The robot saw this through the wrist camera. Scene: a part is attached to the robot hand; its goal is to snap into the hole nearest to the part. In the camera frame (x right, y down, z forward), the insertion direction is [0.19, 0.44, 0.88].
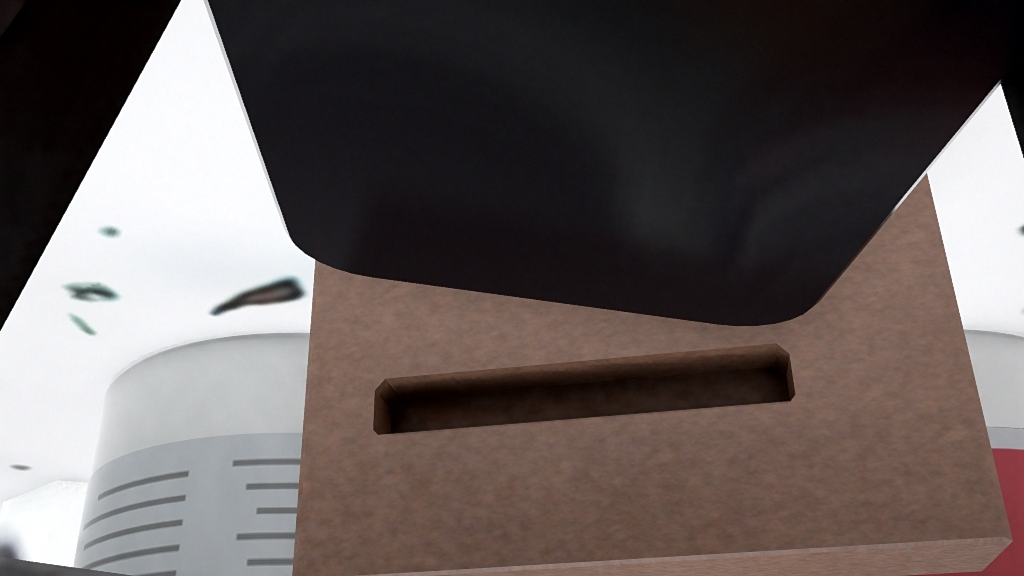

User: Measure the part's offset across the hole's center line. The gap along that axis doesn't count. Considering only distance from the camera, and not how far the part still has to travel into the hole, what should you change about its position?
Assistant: Move it closer to the camera
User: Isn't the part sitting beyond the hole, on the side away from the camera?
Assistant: Yes
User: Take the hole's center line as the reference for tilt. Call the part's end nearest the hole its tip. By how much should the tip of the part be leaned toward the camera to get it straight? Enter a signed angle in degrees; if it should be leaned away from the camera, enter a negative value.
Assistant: 7.6°
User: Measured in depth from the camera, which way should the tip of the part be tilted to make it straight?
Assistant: Toward the camera
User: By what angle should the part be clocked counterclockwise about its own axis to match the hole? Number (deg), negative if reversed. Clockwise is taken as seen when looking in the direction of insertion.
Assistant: 8.8
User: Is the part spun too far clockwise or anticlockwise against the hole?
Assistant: clockwise
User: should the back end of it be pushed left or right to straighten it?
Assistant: left
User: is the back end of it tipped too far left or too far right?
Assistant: right
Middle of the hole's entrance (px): (576, 389)
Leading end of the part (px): (545, 275)
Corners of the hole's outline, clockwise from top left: (375, 379), (787, 342), (796, 400), (372, 435)
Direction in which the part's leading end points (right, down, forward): [-0.05, 0.39, 0.92]
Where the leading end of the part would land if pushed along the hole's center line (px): (578, 369)
